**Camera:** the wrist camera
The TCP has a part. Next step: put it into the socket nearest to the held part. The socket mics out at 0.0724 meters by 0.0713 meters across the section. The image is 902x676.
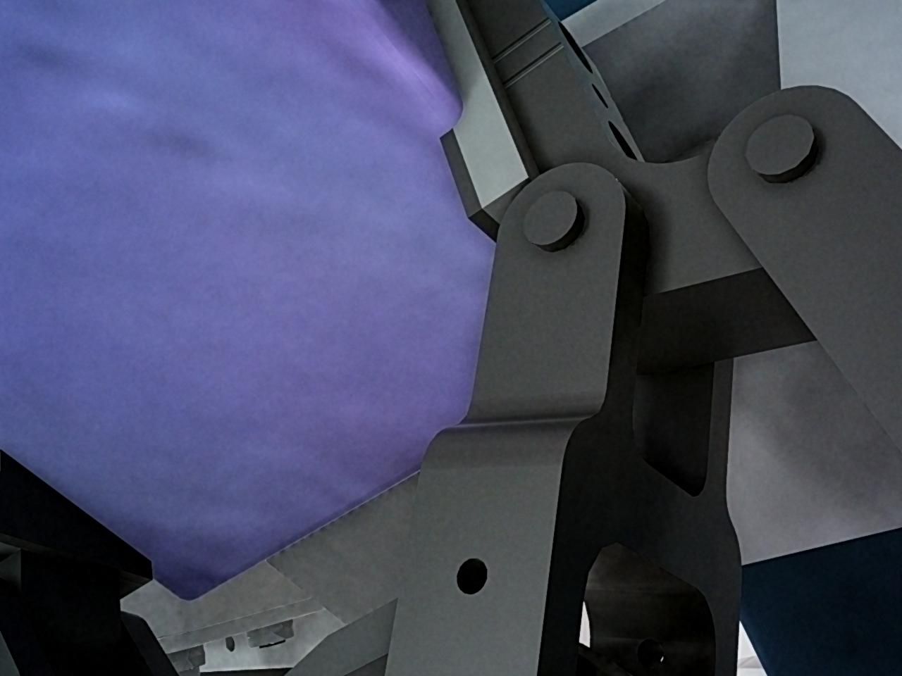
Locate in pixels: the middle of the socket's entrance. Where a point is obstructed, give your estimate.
(556, 169)
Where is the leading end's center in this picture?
(400, 324)
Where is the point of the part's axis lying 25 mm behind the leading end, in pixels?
(285, 203)
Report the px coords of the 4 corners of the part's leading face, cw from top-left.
(252, 310), (572, 92), (648, 347), (184, 613)
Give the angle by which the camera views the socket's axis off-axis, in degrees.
65
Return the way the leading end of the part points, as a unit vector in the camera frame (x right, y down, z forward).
[0.59, 0.65, 0.48]
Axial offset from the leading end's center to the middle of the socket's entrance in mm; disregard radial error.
1.3 mm
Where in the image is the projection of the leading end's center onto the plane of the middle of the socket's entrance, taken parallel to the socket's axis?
(405, 329)
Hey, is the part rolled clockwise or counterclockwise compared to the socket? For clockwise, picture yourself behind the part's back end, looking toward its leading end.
Counterclockwise
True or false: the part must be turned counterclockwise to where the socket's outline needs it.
False
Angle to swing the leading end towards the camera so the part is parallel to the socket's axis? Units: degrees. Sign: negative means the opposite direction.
0
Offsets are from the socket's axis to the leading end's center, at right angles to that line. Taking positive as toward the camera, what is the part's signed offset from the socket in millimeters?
+7.4 mm
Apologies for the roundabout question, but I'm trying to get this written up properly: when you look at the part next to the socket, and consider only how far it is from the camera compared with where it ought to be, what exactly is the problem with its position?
It's too close to the camera
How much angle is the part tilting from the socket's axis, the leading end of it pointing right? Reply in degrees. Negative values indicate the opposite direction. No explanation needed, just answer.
-1
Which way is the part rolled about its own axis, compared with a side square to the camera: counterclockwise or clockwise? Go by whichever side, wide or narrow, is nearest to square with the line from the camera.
Clockwise
